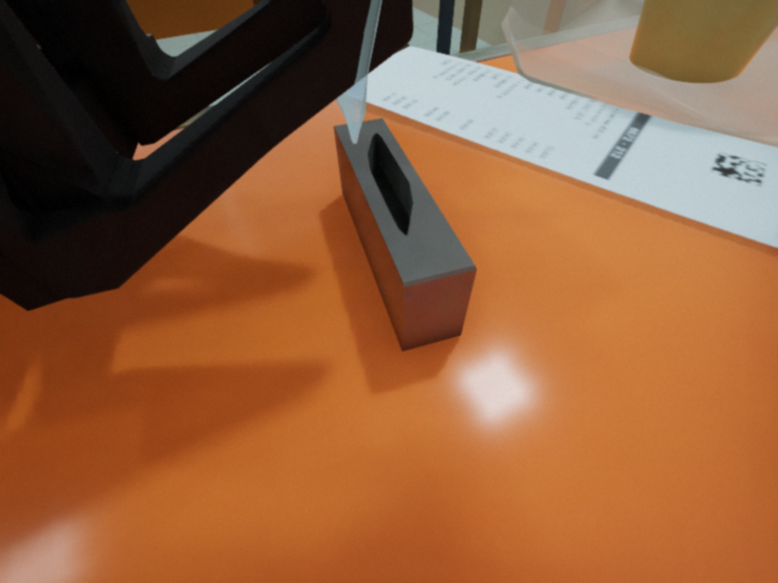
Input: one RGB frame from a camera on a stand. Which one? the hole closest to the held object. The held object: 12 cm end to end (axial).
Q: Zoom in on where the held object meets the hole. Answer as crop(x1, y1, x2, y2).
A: crop(210, 20, 490, 300)
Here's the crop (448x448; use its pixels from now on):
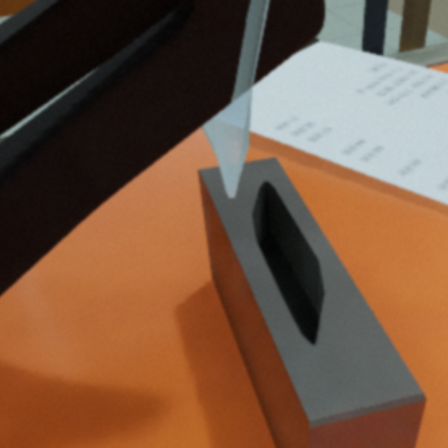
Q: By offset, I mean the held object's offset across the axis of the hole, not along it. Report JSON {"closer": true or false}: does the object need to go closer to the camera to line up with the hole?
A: {"closer": true}
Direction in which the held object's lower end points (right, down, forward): [-0.20, 0.65, 0.73]
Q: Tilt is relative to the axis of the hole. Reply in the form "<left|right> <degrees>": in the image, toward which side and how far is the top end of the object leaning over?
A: right 12.3
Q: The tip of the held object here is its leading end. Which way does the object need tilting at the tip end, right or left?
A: Right
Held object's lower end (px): (210, 122)
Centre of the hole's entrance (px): (287, 250)
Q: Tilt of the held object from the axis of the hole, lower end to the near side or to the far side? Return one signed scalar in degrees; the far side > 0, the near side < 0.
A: -1.1
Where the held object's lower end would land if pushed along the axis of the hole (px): (224, 250)
